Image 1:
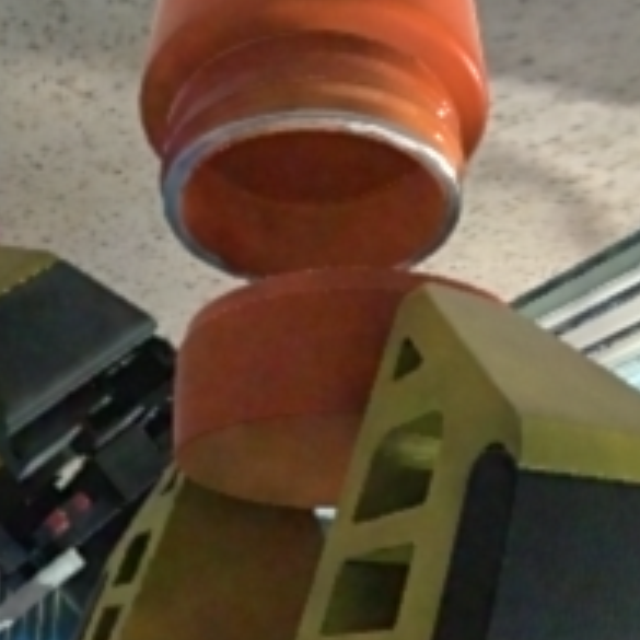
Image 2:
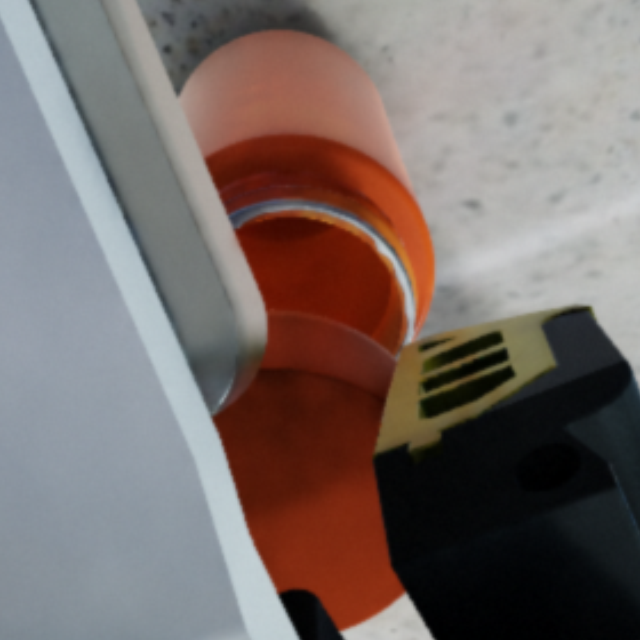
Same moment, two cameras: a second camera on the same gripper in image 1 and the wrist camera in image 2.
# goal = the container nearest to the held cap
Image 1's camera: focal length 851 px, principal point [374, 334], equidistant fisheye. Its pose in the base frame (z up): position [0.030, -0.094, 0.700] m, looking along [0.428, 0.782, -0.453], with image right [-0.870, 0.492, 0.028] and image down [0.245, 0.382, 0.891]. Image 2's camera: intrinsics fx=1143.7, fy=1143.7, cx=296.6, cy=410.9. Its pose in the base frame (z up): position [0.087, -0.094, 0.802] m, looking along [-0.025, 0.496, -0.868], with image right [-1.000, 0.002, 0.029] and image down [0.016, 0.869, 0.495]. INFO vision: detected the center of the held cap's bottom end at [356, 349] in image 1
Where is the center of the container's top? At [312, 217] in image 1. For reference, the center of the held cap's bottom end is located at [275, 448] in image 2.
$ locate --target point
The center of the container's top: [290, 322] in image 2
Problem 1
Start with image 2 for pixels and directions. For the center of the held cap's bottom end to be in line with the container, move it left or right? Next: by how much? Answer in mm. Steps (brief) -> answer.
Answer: Leading end at [275, 448], container at [290, 322]
Gap along the axis ≈ 12.7 mm
Pushed straight on, it lands at [274, 409]
Its miss has a component of 19.3 px left
Scale that way ≈ 6.0 px/mm
Offset = 19.3 / 6.0 = 3.2 mm
Answer: right, 3.2 mm

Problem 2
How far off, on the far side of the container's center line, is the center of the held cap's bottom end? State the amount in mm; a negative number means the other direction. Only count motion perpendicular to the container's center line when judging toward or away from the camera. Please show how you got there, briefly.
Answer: Image 2: leading end at [275, 448], container at [290, 322]
Image 1: leading end at [356, 349], container at [312, 217]
Let g be the gap along the axis, d the offset away from image 2's camera, and s the offset to the right in image 2
s ≈ -3.2 mm
In image 2 it looks 19.9 mm out along the axis: 0.43 g + 0.9 d + 0.02 s = 19.9
In image 1 it looks 19.0 mm out along the axis: 0.82 g + 0.47 d - 0.33 s = 19.0
Solving: g = 12.6 mm, d = 16.1 mm
Answer: 16.1

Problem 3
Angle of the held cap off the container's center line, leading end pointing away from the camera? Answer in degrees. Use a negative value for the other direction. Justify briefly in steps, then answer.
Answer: Leading end at [275, 448]
10 mm back along its center line: [274, 484]
If it were straight, that would be at [276, 482]
The difference has a component of 1.7 px farther from the camera
At about 5.48 px/mm, that's 1.7 / 5.48 = 0.3 mm
Its tail end leans asin(0.3 / 10) = 2° that way, so its leading end points closer to the camera
Answer: -2

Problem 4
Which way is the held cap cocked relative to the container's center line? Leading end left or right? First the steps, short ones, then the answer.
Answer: Leading end at [275, 448]
10 mm back along its center line: [274, 484]
If it were straight, that would be at [276, 482]
The difference has a component of 2.3 px left
At about 6.54 px/mm, that's 2.3 / 6.54 = 0.4 mm
Its tail end leans asin(0.4 / 10) = 2° that way, so its leading end points right
Answer: right

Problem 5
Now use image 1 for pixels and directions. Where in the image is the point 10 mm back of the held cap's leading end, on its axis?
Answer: [356, 414]

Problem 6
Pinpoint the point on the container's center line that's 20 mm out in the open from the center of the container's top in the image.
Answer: [310, 348]

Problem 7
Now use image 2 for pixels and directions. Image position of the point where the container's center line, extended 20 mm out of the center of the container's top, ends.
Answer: [293, 380]

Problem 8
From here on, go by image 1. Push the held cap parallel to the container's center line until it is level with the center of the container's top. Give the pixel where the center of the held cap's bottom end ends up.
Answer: [354, 274]

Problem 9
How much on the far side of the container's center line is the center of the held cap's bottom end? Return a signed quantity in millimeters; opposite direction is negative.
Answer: 15.2

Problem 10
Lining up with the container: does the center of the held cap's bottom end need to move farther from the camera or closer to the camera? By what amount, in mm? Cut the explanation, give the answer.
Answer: closer, 15.2 mm
